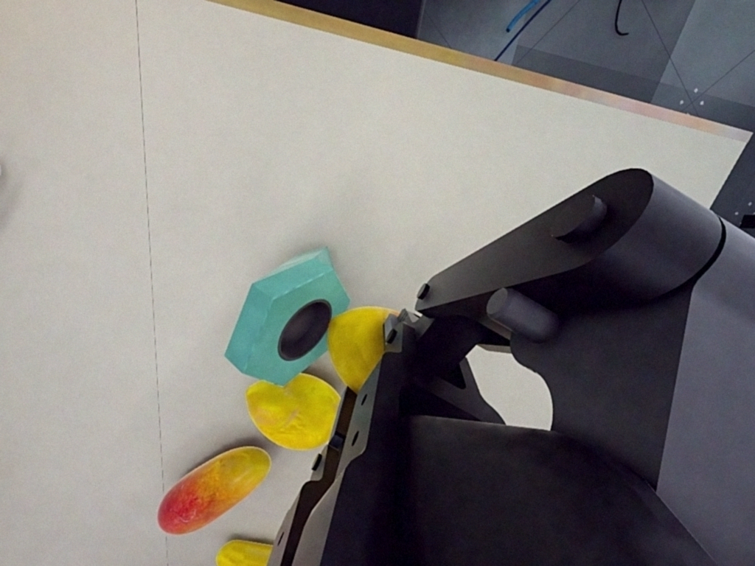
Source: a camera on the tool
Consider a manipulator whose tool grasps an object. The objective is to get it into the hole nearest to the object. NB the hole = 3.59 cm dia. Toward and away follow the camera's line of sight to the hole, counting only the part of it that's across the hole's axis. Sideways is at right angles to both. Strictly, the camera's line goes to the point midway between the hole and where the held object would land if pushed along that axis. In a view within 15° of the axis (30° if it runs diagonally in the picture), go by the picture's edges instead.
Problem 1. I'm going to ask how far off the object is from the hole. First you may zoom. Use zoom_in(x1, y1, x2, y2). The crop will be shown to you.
zoom_in(230, 220, 390, 380)
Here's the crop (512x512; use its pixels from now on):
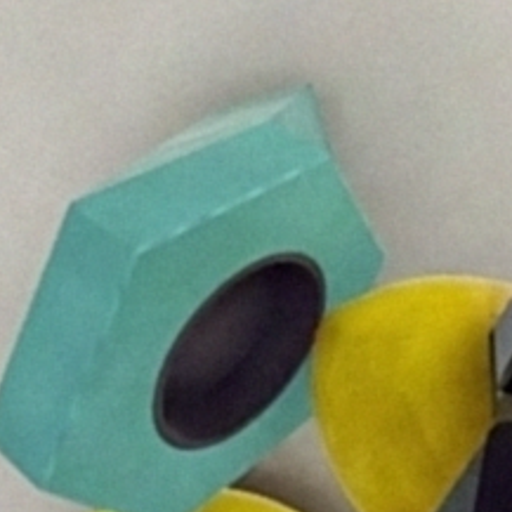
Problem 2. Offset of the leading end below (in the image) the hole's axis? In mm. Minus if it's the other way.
-11.9
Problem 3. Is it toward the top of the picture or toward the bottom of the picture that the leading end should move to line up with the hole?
down
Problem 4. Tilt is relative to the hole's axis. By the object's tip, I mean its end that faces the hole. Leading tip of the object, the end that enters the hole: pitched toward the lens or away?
Toward the lens
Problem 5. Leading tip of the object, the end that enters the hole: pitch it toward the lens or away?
Away
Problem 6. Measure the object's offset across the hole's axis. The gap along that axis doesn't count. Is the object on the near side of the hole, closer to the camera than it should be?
No
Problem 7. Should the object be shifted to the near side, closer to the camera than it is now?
Yes
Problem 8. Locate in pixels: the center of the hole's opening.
(248, 351)
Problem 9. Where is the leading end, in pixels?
(324, 320)
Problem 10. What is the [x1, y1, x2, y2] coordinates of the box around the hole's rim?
[161, 261, 319, 440]
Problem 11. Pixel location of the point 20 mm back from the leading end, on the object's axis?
(409, 378)
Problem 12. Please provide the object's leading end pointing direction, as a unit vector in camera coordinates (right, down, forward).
[-0.82, -0.46, 0.33]
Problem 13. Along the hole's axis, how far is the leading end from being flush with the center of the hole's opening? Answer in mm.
4.9 mm
